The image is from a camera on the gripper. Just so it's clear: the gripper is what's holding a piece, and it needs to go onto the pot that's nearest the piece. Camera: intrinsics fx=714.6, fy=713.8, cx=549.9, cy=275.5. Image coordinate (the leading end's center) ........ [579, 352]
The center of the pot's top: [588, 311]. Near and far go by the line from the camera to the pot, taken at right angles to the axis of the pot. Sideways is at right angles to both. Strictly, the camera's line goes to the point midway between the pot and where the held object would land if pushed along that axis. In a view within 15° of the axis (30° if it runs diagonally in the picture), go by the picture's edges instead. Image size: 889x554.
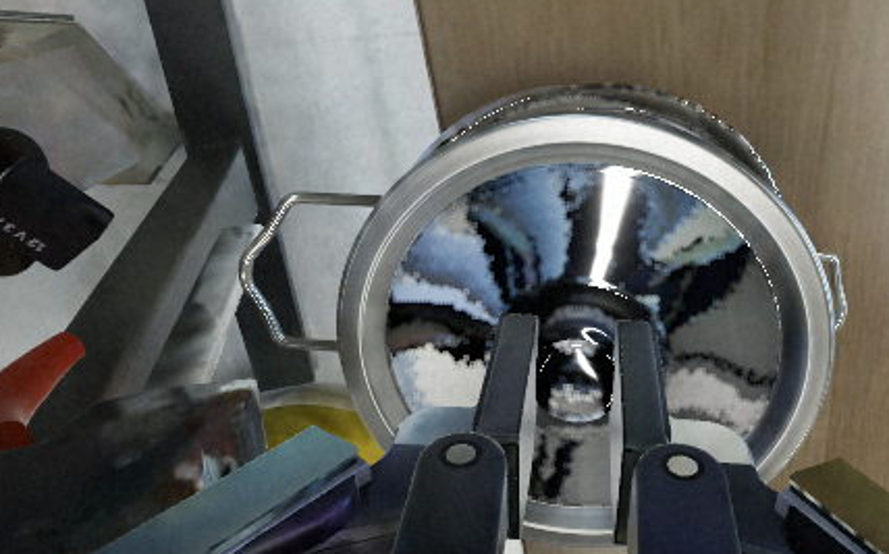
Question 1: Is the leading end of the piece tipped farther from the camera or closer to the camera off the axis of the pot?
Farther
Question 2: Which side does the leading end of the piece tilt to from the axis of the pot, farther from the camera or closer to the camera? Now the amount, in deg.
Farther, 10°
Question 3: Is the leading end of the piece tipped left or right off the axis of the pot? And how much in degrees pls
Right, 16°
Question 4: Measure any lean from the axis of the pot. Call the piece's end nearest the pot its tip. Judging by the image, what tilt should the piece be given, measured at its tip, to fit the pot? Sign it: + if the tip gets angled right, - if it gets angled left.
-16°
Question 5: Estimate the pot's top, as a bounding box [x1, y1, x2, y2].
[356, 82, 792, 486]
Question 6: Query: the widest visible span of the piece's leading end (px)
418 px
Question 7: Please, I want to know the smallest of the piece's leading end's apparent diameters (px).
363 px
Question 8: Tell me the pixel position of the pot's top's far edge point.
[665, 454]
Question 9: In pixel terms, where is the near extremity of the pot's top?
[482, 114]
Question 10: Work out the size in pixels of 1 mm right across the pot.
4.5
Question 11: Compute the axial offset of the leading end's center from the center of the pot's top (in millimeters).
15.1 mm
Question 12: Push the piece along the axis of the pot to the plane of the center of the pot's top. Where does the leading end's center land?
[560, 316]
